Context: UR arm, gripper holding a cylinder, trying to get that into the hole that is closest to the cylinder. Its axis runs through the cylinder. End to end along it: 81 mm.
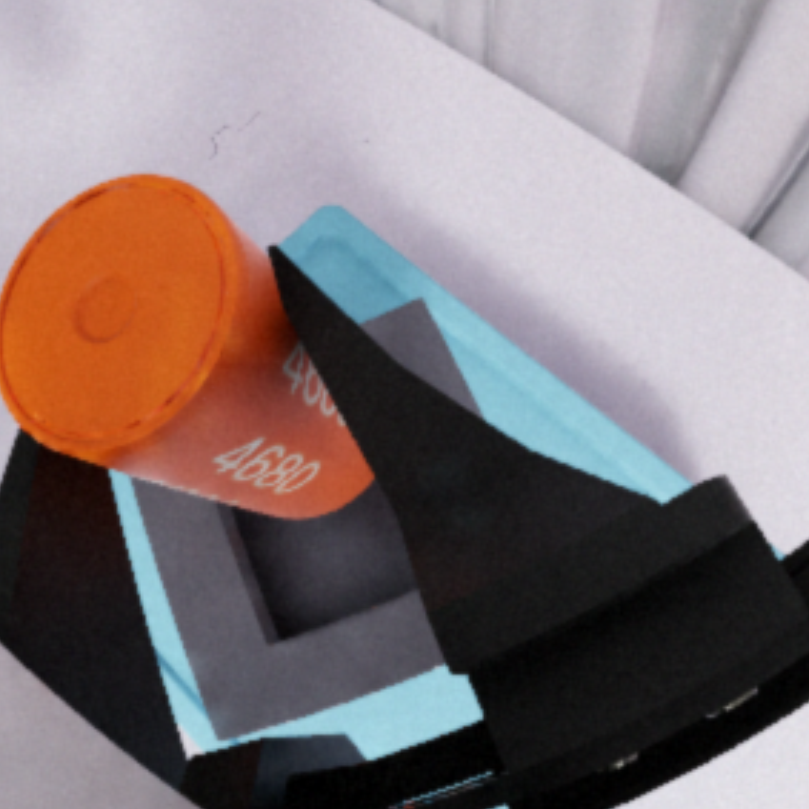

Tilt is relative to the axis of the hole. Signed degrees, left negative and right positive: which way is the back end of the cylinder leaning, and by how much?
-12°

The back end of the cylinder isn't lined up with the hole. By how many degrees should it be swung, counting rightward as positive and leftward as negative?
+12°

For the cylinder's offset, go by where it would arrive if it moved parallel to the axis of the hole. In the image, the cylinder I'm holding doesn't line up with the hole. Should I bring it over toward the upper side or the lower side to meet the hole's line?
lower

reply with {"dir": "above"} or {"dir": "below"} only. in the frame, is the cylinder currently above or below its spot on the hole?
{"dir": "above"}

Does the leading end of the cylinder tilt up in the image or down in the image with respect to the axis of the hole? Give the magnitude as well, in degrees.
up, 1 deg

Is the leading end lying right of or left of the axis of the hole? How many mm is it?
left, 4.4 mm

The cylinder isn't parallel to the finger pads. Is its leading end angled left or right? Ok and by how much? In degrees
0 deg
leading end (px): [300, 423]
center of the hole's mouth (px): [327, 517]
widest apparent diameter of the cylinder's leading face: 192 px
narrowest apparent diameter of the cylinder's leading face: 175 px
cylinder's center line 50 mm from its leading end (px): [199, 364]
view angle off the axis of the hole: 11 deg

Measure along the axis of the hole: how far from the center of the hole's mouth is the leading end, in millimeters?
Unclear when looking along the axis: roughly 2 to 22 mm. A side view would help.
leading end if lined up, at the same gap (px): [320, 511]
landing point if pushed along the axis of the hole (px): [309, 435]
